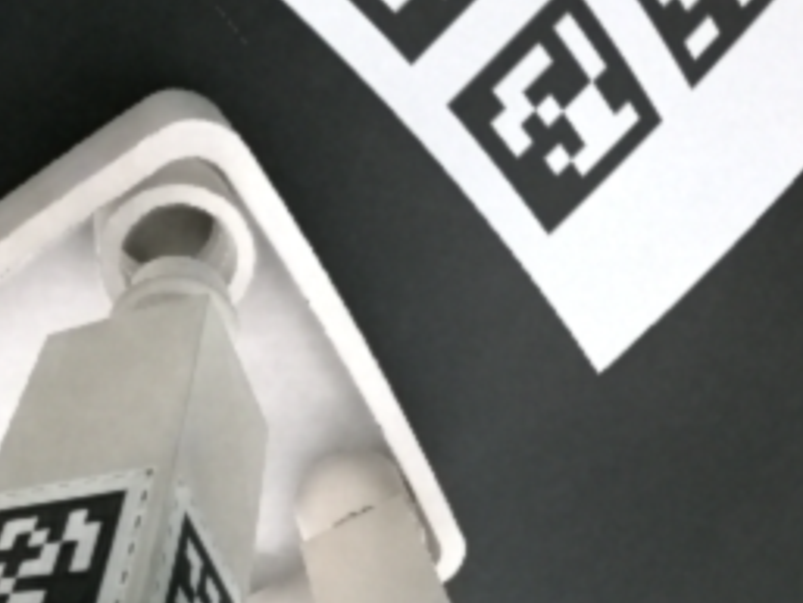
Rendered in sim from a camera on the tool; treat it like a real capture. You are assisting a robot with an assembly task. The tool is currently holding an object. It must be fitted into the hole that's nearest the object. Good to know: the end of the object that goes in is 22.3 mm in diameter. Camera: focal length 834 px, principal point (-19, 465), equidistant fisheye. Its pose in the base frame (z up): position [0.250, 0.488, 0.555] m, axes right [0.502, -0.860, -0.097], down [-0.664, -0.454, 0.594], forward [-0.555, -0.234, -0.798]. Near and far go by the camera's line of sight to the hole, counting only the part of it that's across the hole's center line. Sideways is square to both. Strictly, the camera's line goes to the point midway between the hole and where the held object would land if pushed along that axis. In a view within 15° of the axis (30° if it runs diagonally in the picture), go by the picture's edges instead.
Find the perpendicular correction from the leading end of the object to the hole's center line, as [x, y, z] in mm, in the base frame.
[3.3, 1.3, 0.0]
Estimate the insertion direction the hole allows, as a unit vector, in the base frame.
[0.00, 0.00, -1.00]
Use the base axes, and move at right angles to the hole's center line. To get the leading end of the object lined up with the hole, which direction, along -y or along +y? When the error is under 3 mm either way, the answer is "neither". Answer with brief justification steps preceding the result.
Move right ≈ 1.7 mm, along [0.78, -0.63, 0.00]
Move farther from the camera ≈ -3.1 mm, along [-0.63, -0.78, 0.00]
y: 1.7 × -0.63 + -3.1 × -0.78 = 1.3 mm
Answer: neither
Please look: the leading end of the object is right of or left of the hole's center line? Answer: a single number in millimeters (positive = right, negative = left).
-1.7
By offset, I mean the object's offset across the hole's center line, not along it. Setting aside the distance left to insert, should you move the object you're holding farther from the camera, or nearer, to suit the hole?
Nearer
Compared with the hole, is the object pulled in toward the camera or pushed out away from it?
Pushed out
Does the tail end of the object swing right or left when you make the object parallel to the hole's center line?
Right
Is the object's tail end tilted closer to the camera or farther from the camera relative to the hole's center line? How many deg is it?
Farther, 6 degrees
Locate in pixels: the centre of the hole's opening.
(178, 260)
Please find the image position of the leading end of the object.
(180, 297)
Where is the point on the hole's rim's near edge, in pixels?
(163, 205)
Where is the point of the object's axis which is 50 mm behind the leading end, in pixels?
(134, 483)
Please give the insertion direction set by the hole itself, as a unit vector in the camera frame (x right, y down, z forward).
[0.10, -0.59, 0.80]
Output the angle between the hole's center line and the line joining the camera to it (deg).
23 degrees
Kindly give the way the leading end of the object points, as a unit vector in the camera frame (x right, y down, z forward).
[0.31, -0.71, 0.63]
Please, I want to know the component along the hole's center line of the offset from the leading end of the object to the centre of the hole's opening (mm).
10.7 mm
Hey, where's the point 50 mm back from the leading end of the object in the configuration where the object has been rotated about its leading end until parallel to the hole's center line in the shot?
(216, 444)
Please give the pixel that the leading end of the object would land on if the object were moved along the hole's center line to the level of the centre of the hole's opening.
(174, 275)
